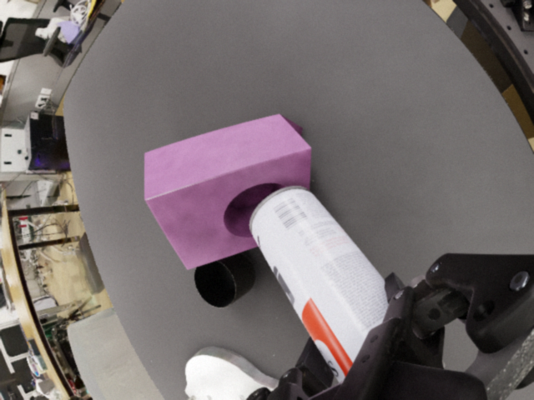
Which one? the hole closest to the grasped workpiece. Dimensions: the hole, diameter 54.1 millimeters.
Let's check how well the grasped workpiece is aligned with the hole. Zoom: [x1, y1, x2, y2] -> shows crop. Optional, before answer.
[130, 80, 400, 350]
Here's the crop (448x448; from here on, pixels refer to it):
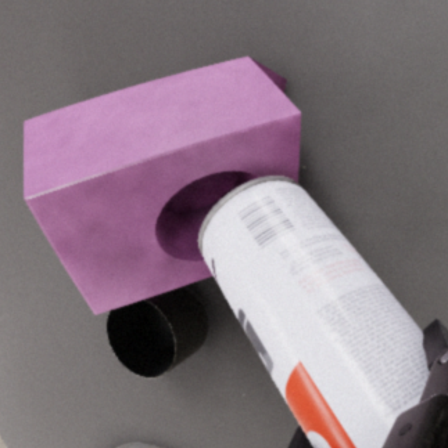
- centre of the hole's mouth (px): (215, 219)
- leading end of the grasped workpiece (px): (252, 222)
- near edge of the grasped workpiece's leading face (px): (236, 186)
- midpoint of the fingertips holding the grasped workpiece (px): (386, 394)
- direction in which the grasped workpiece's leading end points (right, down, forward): [-0.42, -0.63, 0.65]
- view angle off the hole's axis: 50 degrees
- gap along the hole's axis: 6 mm
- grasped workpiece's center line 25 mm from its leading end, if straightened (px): (277, 265)
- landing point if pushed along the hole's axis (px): (247, 213)
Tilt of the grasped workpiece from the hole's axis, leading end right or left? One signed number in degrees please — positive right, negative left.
-5
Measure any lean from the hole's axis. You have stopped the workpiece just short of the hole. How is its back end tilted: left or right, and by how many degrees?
Right, 5°
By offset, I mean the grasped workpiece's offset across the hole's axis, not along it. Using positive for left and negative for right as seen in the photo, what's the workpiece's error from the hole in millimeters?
-14 mm
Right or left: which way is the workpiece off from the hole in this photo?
It's off to the right.
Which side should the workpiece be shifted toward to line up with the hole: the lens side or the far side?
the lens side
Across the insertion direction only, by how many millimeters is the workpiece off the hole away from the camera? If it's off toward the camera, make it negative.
+6 mm
